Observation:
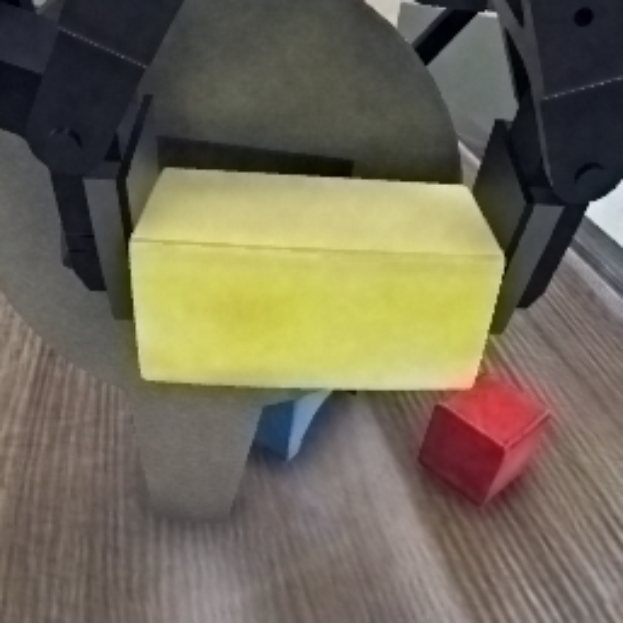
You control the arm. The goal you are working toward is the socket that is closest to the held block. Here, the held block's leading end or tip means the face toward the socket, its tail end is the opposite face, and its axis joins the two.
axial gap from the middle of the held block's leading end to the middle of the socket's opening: 7.9 mm
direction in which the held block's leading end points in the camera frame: [-0.13, -0.44, 0.89]
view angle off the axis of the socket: 28°
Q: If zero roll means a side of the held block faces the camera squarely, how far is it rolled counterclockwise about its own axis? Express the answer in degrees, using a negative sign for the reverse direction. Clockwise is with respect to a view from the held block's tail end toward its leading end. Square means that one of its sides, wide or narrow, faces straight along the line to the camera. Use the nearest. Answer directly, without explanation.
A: -9
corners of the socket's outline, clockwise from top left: (59, 123), (369, 162), (341, 299), (61, 266)
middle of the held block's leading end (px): (312, 239)
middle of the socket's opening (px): (205, 217)
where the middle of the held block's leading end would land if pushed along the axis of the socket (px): (310, 221)
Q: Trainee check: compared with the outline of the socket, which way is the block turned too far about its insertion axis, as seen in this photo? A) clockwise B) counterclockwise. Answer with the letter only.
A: B
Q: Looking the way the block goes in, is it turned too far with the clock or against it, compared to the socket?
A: Against it
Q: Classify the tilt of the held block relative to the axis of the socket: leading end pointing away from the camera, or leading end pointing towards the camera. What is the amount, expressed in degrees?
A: towards, 1°
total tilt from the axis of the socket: 1°
